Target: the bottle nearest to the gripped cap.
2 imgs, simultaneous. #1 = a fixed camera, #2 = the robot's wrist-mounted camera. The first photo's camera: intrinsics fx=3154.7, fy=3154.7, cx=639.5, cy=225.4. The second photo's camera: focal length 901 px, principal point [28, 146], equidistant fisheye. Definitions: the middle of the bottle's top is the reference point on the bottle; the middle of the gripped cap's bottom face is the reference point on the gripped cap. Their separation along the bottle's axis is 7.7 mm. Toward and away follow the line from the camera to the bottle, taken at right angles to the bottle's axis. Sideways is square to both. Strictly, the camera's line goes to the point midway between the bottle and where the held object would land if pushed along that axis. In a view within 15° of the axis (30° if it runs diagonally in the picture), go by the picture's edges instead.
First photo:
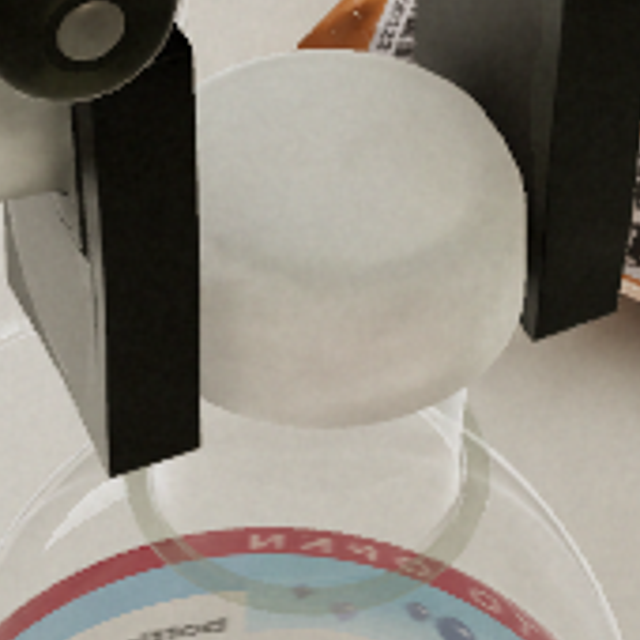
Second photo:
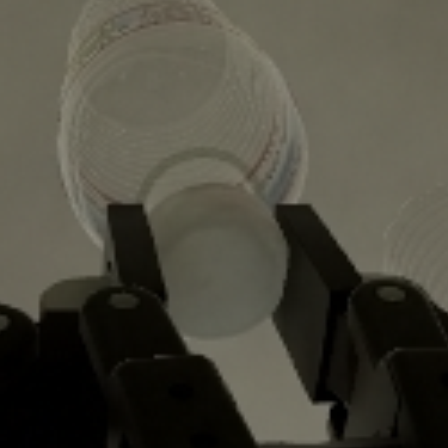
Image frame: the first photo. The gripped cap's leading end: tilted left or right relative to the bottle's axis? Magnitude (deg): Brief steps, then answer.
Leading end at [326, 287]
10 mm back along its center line: [325, 186]
If it were straight, that would be at [333, 189]
The difference has a component of 8.4 px left
At about 14.44 px/mm, that's 8.4 / 14.44 = 0.6 mm
Its back end leans asin(0.6 / 10) = 3° that way, so its leading end points right
So: right, 3°

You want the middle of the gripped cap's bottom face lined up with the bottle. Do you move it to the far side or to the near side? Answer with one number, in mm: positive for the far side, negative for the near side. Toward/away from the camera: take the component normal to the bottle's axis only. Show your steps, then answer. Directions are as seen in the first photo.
The first photo: leading end at [326, 287], bottle at [314, 373]
The second photo: leading end at [207, 251], bottle at [207, 230]
Let g be the gap along the axis, d the offset away from the first photo's camera, and s the offset to the right in the first photo
s ≈ 0.4 mm
In the first photo it looks 6.3 mm out along the axis: 0.66 g + 0.75 d = 6.3
In the second photo it looks -1.5 mm across the axis (right is positive): -0.77 d - 0.64 s = -1.5
Solving: g = 7.7 mm, d = 1.6 mm
So: -1.6

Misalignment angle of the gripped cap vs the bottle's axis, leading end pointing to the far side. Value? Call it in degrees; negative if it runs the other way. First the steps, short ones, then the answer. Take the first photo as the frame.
If it were straight, the gripped cap would be seen about 43° from end-on
It's seen about 45° from end-on
Its back end leans 45 - 43 = 2° to the far side, so its leading end points to the near side
So: -2
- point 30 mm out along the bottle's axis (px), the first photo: [335, 75]
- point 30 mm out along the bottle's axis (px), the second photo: [232, 296]
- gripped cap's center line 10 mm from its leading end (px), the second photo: [216, 275]
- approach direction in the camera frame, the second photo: [0.05, -0.28, 0.96]
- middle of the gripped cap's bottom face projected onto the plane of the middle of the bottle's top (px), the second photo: [201, 236]
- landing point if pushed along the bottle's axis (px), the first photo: [321, 357]
